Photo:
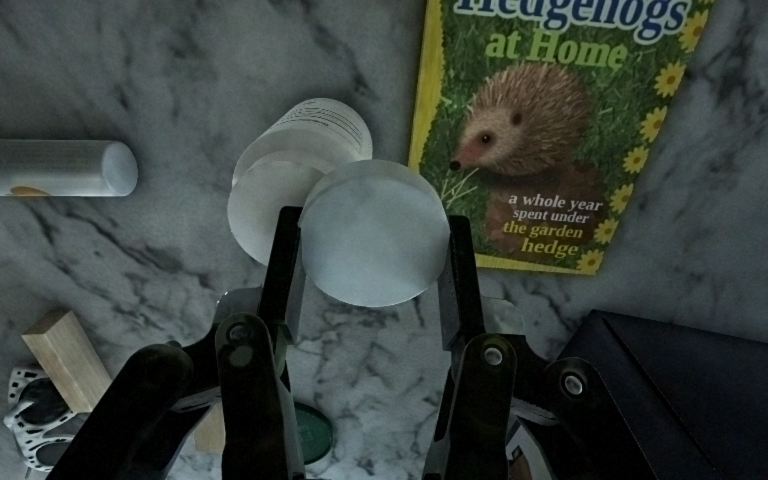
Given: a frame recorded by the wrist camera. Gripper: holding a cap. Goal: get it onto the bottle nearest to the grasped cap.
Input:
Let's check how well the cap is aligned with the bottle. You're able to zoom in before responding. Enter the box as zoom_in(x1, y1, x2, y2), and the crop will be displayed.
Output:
zoom_in(140, 0, 600, 460)
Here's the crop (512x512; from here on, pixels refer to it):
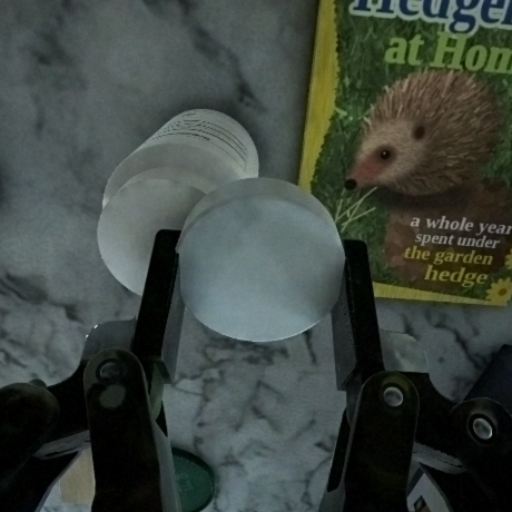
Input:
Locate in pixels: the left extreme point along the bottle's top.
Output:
(96, 229)
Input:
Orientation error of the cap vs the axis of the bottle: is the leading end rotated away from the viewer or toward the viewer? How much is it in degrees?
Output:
toward, 2°
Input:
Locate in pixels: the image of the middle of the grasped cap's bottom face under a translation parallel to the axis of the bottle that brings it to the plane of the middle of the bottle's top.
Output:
(260, 251)
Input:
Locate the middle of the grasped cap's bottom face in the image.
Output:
(260, 253)
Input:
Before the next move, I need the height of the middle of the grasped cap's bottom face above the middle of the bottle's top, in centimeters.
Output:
0.14 cm
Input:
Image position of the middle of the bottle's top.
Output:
(167, 246)
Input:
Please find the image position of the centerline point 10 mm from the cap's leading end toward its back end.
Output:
(259, 271)
